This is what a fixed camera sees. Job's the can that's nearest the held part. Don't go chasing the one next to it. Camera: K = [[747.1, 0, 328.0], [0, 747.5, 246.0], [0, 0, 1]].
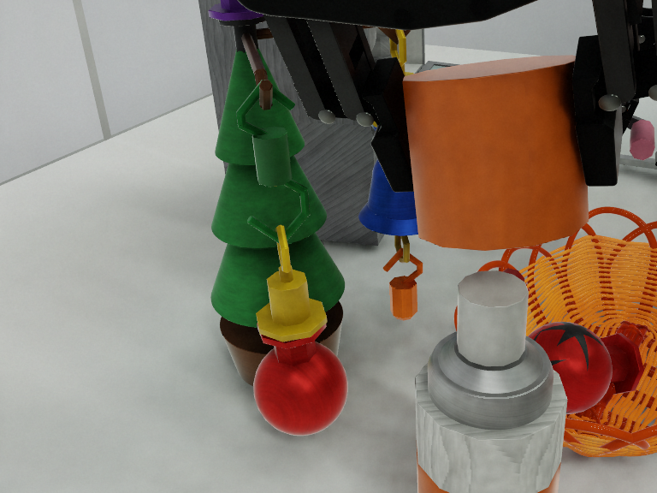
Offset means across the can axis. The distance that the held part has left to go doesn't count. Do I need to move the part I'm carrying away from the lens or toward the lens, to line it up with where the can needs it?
I need to move it toward the lens.
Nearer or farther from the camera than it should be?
farther
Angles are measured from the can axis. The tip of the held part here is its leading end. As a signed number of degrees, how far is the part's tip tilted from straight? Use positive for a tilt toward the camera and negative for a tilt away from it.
+11°
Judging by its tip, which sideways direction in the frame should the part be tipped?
Left
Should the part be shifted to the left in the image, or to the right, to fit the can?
It should be shifted to the left.
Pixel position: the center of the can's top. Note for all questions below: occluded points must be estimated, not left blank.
[492, 287]
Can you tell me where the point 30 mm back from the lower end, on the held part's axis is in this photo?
[491, 108]
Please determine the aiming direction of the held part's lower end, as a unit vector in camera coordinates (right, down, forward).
[0.13, 0.95, 0.28]
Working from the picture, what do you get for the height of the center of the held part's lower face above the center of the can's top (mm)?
17.4 mm
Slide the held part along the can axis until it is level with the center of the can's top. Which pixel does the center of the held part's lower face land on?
[497, 281]
